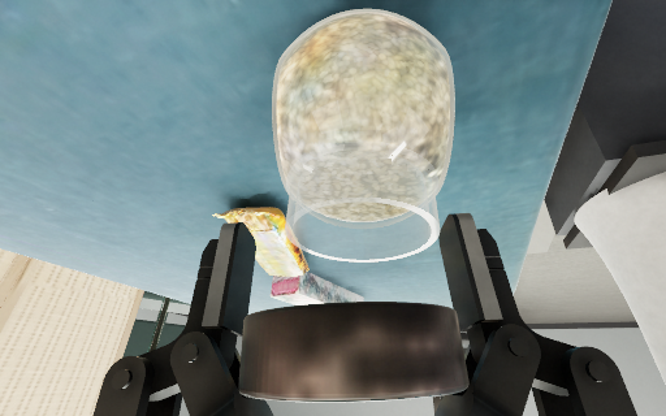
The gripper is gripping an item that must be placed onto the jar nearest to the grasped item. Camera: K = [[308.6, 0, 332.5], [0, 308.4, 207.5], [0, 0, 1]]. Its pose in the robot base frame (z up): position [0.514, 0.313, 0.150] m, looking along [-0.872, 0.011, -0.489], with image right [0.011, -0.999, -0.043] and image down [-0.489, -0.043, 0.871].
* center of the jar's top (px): (360, 236)
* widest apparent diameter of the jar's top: 155 px
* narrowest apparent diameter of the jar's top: 65 px
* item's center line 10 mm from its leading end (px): (350, 351)
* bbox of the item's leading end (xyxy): [244, 300, 456, 326]
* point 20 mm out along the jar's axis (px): (360, 286)
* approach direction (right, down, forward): [0.04, -0.87, 0.49]
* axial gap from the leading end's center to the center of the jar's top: 33 mm
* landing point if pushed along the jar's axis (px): (350, 226)
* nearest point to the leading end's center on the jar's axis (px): (360, 322)
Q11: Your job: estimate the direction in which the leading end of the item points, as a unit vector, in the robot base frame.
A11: [0.06, 0.07, -1.00]
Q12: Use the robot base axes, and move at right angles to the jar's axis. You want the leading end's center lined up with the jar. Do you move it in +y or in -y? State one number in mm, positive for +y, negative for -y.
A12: -5
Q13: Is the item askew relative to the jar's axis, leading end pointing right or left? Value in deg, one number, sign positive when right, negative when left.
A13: -3.7
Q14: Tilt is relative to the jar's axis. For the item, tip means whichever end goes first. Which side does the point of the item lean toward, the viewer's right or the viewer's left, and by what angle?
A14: The viewer's left, 3.7°
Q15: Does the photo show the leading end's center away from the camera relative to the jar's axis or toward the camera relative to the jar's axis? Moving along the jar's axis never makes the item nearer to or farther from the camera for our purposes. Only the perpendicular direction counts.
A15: toward
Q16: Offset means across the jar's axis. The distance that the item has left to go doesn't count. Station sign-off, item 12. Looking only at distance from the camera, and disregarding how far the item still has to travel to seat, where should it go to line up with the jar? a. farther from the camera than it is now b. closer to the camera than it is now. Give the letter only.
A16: a
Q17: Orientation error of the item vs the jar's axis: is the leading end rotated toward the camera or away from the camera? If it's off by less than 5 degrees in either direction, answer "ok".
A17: ok
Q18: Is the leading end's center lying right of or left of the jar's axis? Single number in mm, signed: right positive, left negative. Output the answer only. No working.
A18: -4
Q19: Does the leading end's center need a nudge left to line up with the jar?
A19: no
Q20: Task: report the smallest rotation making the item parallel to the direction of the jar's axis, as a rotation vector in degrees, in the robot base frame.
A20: [-4, 4, 0]
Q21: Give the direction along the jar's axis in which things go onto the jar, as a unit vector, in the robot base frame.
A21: [0.00, 0.00, -1.00]
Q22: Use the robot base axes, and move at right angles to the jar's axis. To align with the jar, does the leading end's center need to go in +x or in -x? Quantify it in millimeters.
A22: -x, 9 mm
